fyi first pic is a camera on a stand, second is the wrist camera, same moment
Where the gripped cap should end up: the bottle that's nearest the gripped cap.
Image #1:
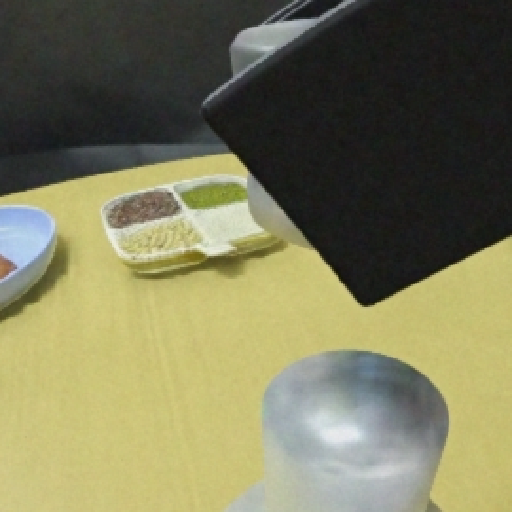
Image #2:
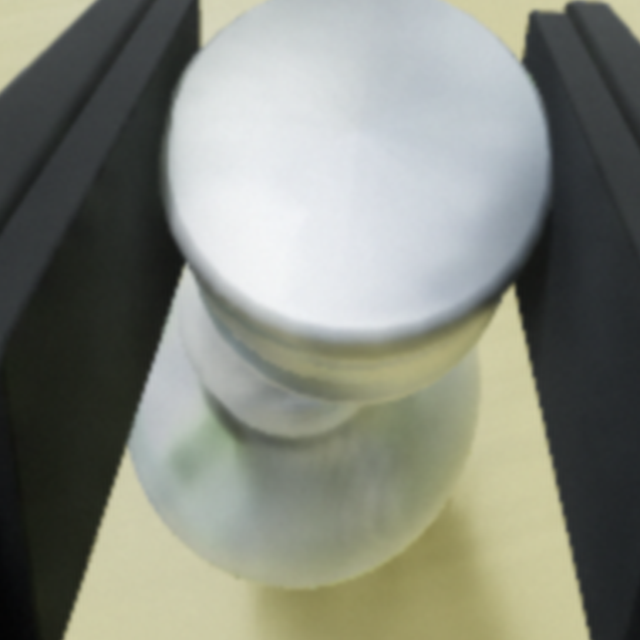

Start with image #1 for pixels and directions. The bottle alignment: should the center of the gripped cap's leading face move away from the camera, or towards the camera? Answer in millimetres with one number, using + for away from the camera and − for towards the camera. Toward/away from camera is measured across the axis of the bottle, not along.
-7
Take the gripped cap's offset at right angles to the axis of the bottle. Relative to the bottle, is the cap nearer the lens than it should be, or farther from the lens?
Farther
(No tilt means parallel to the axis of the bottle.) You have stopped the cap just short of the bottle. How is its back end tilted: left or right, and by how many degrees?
Left, 3°
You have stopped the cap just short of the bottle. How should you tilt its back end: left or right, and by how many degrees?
Right, 3°
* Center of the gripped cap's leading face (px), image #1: (368, 207)
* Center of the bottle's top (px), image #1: (356, 408)
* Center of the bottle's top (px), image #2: (290, 297)
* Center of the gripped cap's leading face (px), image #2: (351, 238)
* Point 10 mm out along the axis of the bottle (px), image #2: (286, 277)
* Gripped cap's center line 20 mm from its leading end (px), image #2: (358, 145)
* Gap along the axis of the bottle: 28 mm
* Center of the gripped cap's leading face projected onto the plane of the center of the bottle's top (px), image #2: (347, 303)
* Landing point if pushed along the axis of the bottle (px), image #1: (354, 376)
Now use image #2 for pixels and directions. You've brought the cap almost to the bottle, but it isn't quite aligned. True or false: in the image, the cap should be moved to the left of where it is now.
True
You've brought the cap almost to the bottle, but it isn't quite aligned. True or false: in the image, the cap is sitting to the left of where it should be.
False
